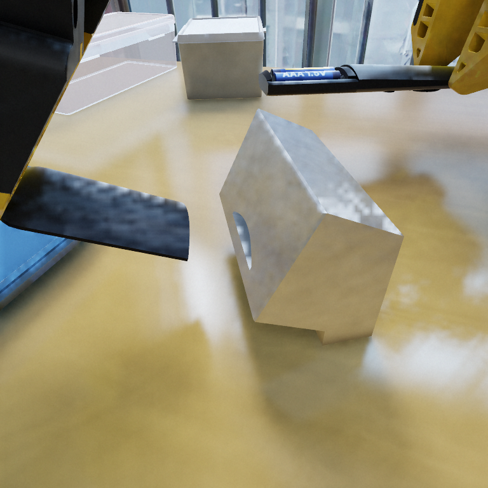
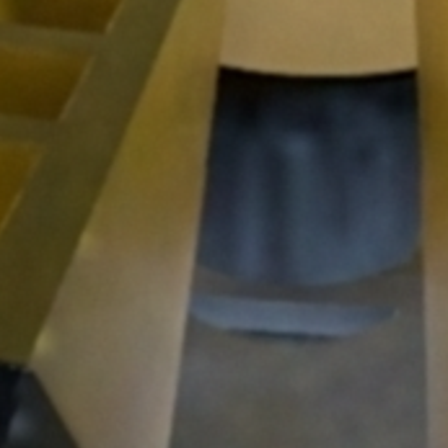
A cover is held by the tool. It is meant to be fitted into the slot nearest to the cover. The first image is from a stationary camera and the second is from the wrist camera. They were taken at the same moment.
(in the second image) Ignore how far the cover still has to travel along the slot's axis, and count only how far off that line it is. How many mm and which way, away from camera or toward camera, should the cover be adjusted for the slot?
2 mm toward the camera.
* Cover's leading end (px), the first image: (186, 223)
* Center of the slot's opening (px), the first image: (243, 232)
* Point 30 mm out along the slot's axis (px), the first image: (171, 215)
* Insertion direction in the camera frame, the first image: [0.89, 0.21, 0.40]
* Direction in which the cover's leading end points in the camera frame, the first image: [0.90, 0.20, 0.39]
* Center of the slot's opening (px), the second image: (280, 321)
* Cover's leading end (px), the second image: (281, 266)
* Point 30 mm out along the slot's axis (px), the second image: (283, 265)
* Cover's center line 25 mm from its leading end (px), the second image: (285, 201)
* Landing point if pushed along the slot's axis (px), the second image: (279, 309)
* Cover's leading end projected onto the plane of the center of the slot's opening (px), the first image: (241, 237)
